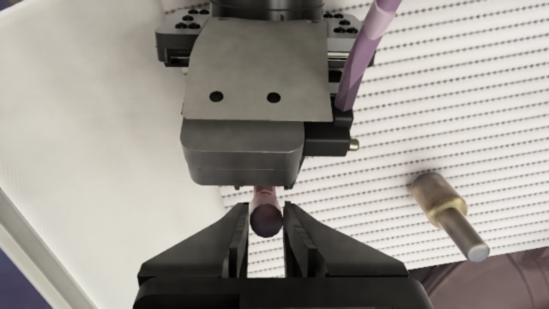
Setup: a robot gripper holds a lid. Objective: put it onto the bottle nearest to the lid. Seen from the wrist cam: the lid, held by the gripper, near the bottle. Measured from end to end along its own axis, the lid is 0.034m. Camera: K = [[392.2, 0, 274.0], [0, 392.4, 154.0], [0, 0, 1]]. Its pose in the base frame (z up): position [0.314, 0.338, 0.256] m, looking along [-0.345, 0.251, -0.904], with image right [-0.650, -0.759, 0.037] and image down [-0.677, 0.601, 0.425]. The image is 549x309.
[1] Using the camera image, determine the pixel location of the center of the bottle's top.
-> (264, 199)
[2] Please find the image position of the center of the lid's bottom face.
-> (264, 209)
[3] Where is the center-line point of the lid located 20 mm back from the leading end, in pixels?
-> (265, 215)
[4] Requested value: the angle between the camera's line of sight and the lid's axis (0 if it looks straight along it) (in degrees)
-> 9°
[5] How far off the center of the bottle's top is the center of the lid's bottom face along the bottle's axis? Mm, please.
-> 14.4 mm
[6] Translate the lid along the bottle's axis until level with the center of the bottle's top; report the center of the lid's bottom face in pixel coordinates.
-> (264, 194)
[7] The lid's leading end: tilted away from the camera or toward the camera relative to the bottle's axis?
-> Away
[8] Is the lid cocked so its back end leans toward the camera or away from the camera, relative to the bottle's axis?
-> Toward
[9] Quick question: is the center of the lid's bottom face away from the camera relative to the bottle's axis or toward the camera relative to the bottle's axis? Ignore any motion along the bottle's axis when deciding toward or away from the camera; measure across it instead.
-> Toward
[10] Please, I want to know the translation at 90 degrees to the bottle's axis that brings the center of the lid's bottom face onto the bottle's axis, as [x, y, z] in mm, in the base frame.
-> [-2.5, 1.6, 0.0]
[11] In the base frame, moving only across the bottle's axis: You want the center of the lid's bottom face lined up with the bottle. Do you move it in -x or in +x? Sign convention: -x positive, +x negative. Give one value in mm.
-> 2.5
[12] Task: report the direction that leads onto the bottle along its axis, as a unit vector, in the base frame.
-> [0.00, 0.00, -1.00]
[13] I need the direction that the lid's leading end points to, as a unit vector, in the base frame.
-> [-0.30, 0.28, -0.91]
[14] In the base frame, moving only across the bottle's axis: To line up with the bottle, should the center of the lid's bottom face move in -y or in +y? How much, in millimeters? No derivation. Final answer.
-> +y, 1.6 mm
